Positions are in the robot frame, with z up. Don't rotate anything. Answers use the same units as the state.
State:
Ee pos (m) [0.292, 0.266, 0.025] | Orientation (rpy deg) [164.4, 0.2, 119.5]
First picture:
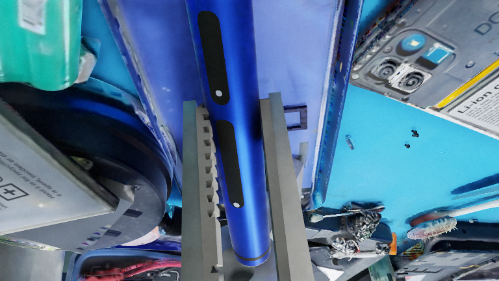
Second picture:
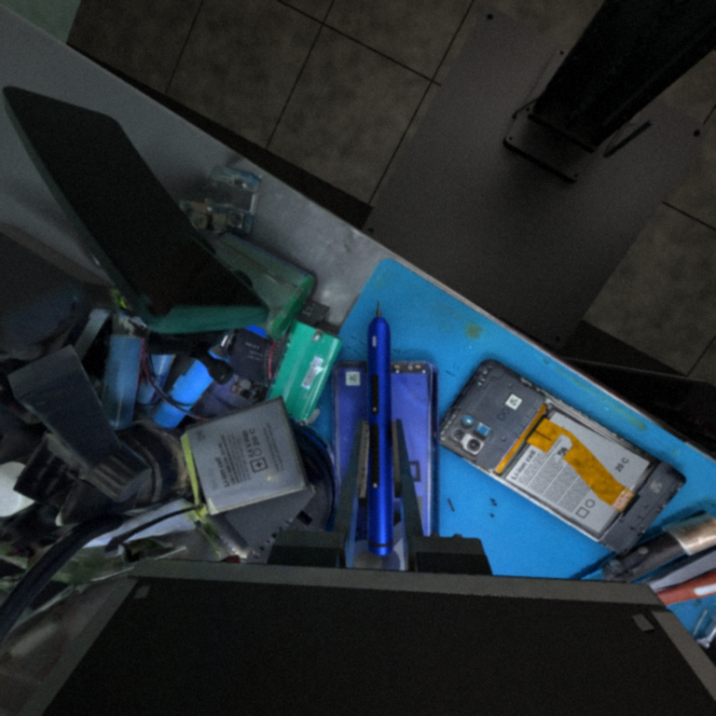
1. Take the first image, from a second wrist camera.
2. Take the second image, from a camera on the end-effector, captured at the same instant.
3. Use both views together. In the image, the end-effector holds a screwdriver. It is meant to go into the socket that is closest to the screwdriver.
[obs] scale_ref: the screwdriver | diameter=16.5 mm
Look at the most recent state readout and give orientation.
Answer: [164.4, 0.2, 119.5]
